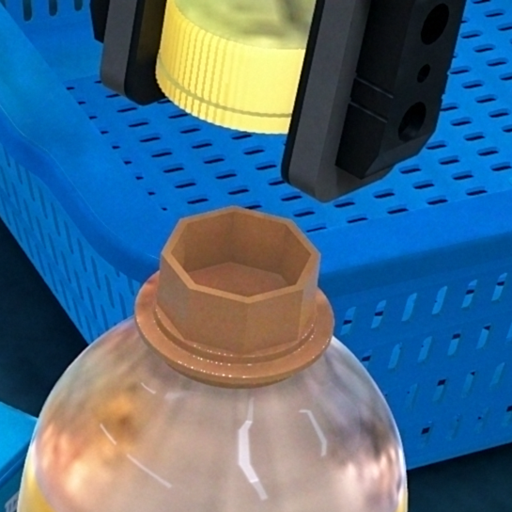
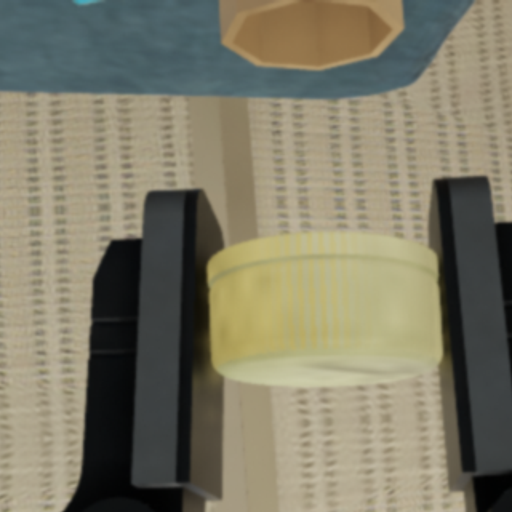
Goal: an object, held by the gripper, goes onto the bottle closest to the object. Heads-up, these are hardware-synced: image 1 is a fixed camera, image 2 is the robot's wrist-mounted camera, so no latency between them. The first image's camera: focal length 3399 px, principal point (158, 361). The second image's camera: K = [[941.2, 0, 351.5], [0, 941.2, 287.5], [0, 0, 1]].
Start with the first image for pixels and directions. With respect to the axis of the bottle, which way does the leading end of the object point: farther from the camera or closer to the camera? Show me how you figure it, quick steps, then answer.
Leading end at (255, 83)
10 mm back along its center line: (263, 24)
If it were straight, that would be at (261, 27)
The difference has a component of 3.3 px farther from the camera
At about 3.67 px/mm, that's 3.3 / 3.67 = 0.9 mm
Its back end leans asin(0.9 / 10) = 5° that way, so its leading end points closer to the camera
Answer: closer
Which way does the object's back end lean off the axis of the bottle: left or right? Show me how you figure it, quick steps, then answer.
Leading end at (255, 83)
10 mm back along its center line: (263, 24)
If it were straight, that would be at (261, 27)
The difference has a component of 2.5 px right
At about 6.71 px/mm, that's 2.5 / 6.71 = 0.4 mm
Its back end leans asin(0.4 / 10) = 2° that way, so its leading end points left
Answer: right
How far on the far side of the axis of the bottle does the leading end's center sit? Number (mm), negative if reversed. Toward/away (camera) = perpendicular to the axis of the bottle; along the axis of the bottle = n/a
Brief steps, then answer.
The first image: leading end at (255, 83), bottle at (241, 253)
The second image: leading end at (323, 265), bottle at (312, 36)
Let g be the gap along the axis, d the offset away from the first image's camera, and s the offset to the right in the first image
s ≈ -0.2 mm
In the first image it looks 25.6 mm out along the axis: 0.8 g + 0.6 d = 25.6
In the second image it looks 29.2 mm out along the axis: 0.92 g - 0.31 d - 0.26 s = 29.2
Solving: g = 31.8 mm, d = 0.3 mm
Answer: 0.3
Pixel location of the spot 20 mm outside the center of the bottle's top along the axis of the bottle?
(251, 148)
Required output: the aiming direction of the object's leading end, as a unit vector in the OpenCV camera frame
[-0.10, 0.83, 0.55]
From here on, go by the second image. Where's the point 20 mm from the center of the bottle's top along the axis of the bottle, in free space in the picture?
(320, 177)
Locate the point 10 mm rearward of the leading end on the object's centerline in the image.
(325, 339)
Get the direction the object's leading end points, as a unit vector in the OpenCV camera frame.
[-0.03, -0.97, 0.24]
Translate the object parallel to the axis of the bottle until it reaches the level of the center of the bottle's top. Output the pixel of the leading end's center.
(310, 36)
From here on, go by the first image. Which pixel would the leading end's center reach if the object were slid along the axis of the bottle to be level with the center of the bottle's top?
(239, 252)
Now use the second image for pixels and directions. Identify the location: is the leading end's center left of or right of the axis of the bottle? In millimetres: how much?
left, 0.2 mm
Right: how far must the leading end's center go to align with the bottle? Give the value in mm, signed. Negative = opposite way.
0.2
